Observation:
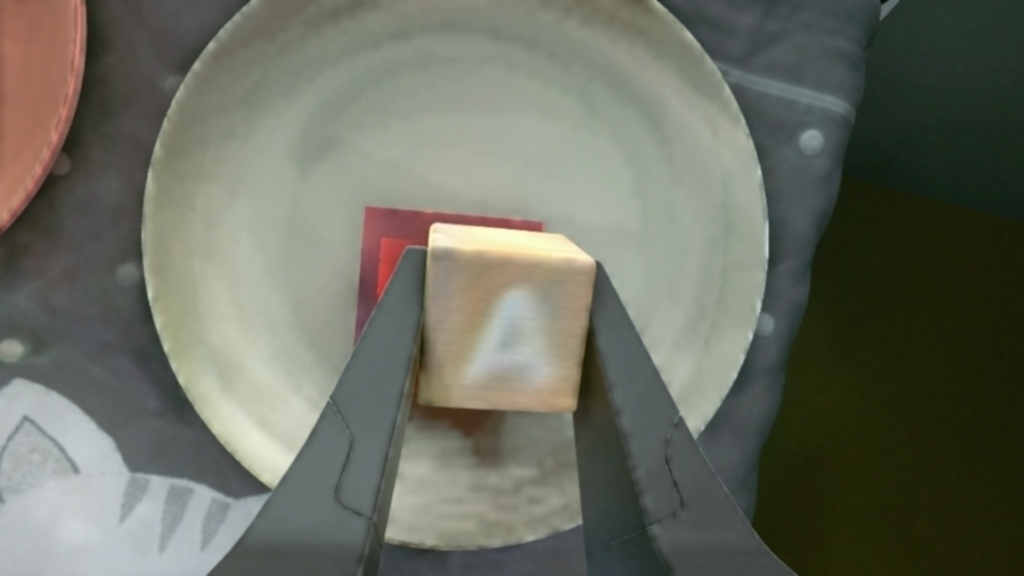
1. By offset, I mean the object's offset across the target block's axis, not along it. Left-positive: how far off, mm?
-11.5 mm

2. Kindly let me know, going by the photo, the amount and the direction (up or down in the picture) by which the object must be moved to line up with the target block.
Down, 3.6 mm

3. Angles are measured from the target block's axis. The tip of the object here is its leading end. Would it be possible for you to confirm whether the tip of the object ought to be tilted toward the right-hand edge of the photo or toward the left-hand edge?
It ought to be tilted toward the right-hand edge.

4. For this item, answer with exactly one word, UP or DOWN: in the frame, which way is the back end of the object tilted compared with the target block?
DOWN
